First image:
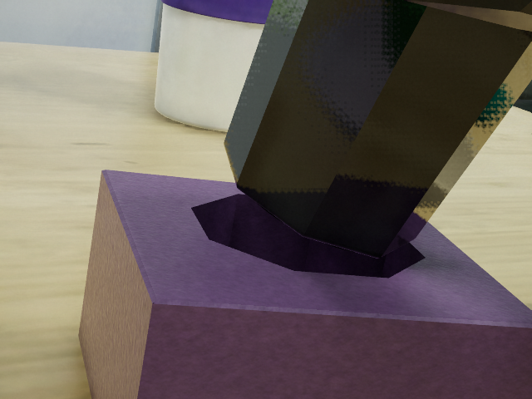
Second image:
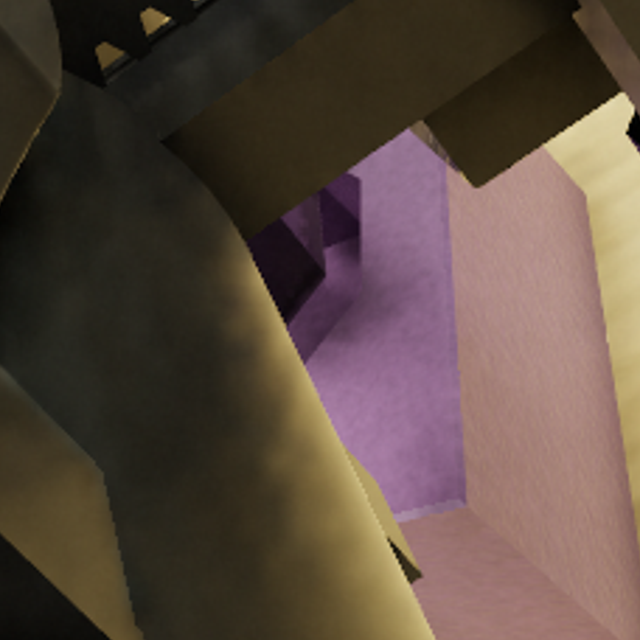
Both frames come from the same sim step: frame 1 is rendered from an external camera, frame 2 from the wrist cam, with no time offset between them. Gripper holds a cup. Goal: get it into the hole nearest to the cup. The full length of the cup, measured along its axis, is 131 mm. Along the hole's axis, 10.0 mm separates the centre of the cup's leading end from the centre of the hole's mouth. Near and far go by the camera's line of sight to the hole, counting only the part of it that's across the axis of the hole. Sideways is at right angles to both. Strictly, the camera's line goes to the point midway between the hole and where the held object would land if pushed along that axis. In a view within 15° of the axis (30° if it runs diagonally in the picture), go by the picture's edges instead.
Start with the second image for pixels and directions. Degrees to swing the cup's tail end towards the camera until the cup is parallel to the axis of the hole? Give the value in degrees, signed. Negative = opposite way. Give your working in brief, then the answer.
If it were straight, the cup would be seen about 54° from end-on
It's seen about 37° from end-on
Its tail end leans 54 - 37 = 17° towards the camera, so its leading end points away from the camera
Answer: -17
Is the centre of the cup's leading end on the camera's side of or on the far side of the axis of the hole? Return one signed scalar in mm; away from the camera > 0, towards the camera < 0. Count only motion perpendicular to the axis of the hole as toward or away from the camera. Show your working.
The second image: leading end at x=180, y=256, hole at x=214, y=289
The first image: leading end at x=316, y=195, hole at x=307, y=232
Let g be the gap along the axis, d the offset away from the second image's camera, and s the offset downward in the second image
s ≈ -0.4 mm
In the second image it looks 7.7 mm out along the axis: 0.79 g + 0.61 d = 7.7
In the first image it looks 0.6 mm across the axis (right is positive): -0.87 d - 0.5 s = 0.6
Solving: g = 10.1 mm, d = -0.5 mm
Answer: -0.5
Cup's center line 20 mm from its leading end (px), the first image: x=352, y=129
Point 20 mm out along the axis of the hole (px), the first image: x=322, y=157
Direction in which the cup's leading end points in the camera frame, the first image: [-0.41, 0.81, 0.41]
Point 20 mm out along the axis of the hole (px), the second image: x=139, y=224
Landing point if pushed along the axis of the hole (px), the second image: x=217, y=289
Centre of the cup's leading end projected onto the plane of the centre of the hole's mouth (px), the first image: x=309, y=232
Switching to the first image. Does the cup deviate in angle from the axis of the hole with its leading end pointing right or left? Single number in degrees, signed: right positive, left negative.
-15
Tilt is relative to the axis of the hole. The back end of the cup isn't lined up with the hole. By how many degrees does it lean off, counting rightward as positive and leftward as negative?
+15°
